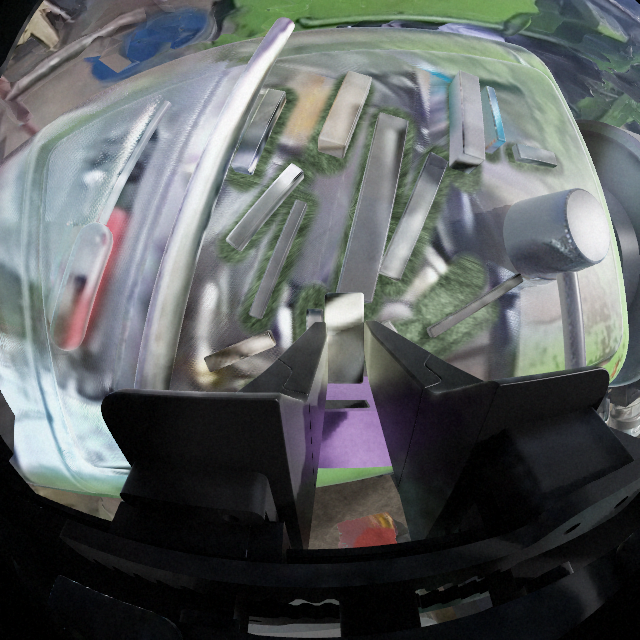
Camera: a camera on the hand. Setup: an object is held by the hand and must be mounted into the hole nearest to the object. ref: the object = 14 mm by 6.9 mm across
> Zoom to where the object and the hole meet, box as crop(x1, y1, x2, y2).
crop(240, 240, 450, 450)
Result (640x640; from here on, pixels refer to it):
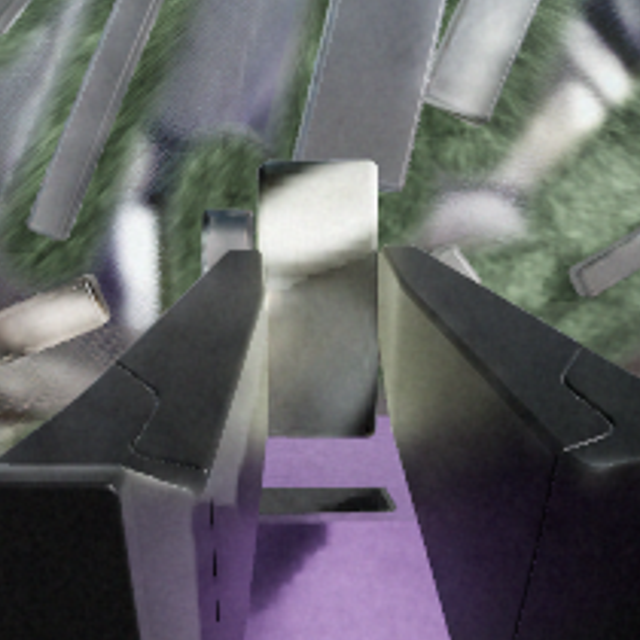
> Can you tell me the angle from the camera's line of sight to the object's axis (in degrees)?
72
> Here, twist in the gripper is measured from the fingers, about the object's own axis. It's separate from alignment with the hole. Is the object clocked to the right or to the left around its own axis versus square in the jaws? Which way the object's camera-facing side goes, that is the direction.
Left
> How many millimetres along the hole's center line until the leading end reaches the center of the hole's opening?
9.2 mm
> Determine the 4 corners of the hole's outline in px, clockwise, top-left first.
(248, 489), (379, 488), (392, 510), (250, 512)
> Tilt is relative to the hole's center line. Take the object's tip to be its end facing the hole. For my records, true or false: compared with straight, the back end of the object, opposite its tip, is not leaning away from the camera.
True
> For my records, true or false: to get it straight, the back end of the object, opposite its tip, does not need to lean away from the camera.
False
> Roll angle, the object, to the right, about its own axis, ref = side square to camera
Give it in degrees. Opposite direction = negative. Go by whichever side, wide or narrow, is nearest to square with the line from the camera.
-2
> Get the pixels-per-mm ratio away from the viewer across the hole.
2.3
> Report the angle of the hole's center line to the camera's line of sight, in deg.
73
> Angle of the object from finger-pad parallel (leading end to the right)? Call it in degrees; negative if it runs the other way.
-1
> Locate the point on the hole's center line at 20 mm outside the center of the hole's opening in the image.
(321, 344)
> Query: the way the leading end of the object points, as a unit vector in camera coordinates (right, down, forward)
[0.02, 0.99, 0.11]
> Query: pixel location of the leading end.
(319, 432)
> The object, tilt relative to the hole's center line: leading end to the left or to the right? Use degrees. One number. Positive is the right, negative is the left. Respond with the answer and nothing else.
+1
